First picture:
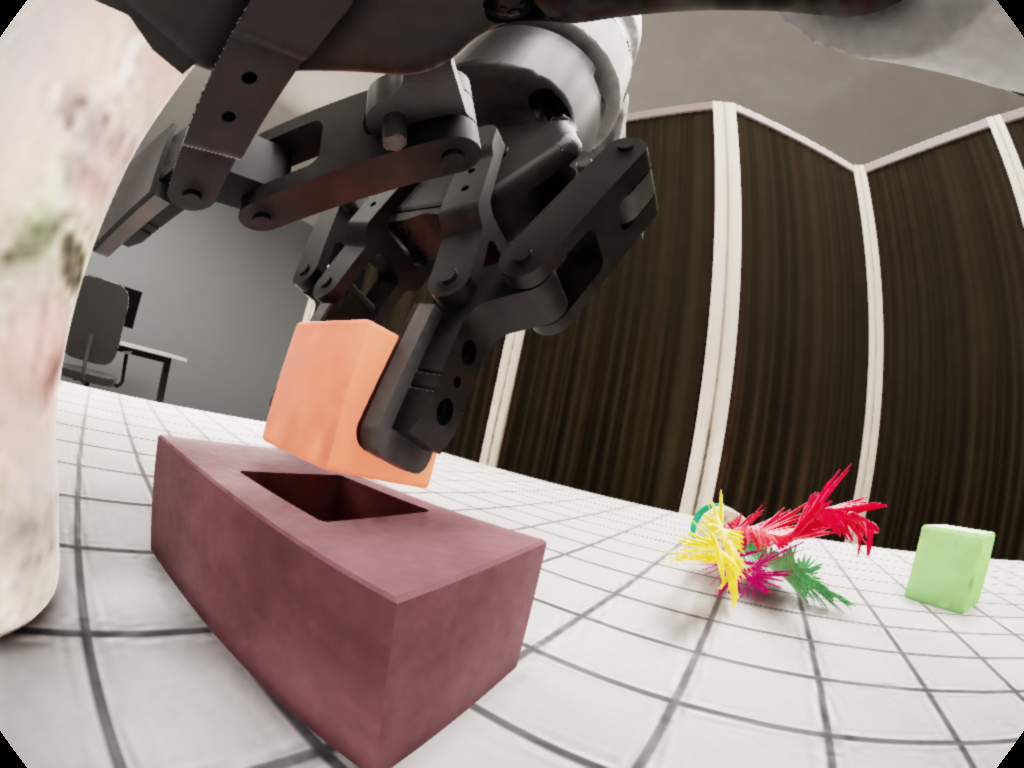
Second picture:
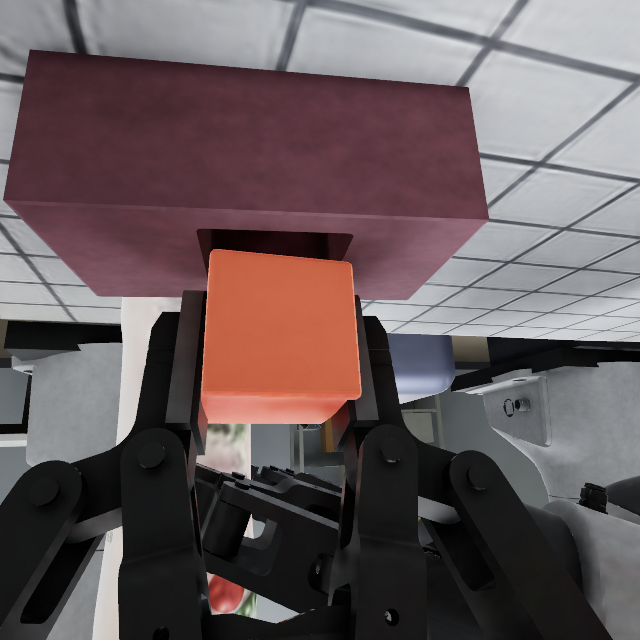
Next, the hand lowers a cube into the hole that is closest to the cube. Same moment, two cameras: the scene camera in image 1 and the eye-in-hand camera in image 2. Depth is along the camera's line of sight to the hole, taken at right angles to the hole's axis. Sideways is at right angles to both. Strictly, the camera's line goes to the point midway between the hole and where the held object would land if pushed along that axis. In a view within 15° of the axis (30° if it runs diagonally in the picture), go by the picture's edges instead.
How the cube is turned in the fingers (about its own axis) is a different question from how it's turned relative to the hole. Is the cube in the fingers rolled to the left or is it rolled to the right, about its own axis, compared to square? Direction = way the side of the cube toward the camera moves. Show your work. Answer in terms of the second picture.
Across its leading end, its midline runs from [207, 280] to [333, 291]
Square in the fingers, that would run from [208, 284] to [335, 288]
So it's rolled about 6° to the right
Answer: Right
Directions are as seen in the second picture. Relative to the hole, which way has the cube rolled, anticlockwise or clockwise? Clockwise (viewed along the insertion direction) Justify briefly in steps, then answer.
Across its leading end, its midline runs from [207, 280] to [333, 291]
Matched to the hole, that would run from [208, 284] to [335, 287]
So it's rolled about 7° clockwise
Answer: Clockwise
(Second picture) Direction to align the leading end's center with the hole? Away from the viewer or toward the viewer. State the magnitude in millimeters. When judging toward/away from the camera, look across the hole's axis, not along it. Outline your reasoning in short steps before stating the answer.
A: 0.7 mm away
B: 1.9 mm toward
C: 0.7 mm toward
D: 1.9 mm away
The second picture: leading end at [272, 286], hole at [273, 263]
The first picture: leading end at [342, 465], hole at [333, 493]
Let g be the gap along the axis, d the offset away from the second picture's camera, and s the offset to the right in the second picture
s ≈ -0.2 mm
In the second picture it looks 6.4 mm out along the axis: 0.92 g + 0.4 d = 6.4
In the first picture it looks 1.2 mm across the axis (right is positive): -0.7 d + 0.71 s = 1.2
Solving: g = 7.8 mm, d = -1.9 mm
Answer: D
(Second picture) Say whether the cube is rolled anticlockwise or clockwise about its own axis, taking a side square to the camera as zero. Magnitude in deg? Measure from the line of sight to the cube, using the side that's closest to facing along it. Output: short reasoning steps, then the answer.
Across its leading end, its midline runs from [207, 280] to [333, 291]
Square to the camera, that would run from [208, 285] to [335, 286]
So it's rolled about 9° clockwise
Answer: 9° clockwise
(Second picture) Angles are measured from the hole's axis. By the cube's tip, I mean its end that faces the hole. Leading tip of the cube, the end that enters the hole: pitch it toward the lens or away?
Toward the lens
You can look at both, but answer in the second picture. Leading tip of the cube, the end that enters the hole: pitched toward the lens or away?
Away
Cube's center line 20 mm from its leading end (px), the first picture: [361, 395]
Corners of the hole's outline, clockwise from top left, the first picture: [237, 470], [340, 474], [431, 511], [322, 522]
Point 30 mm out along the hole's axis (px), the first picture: [354, 384]
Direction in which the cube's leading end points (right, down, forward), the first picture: [-0.23, 0.95, -0.20]
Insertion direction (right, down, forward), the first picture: [-0.20, 0.98, -0.10]
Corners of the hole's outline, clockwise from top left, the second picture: [195, 228], [354, 233], [329, 287], [209, 285]
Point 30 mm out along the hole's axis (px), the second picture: [274, 366]
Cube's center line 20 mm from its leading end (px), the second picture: [272, 354]
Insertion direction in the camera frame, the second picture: [-0.04, -0.96, 0.28]
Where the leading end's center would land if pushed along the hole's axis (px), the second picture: [272, 260]
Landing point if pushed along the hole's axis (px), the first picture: [337, 492]
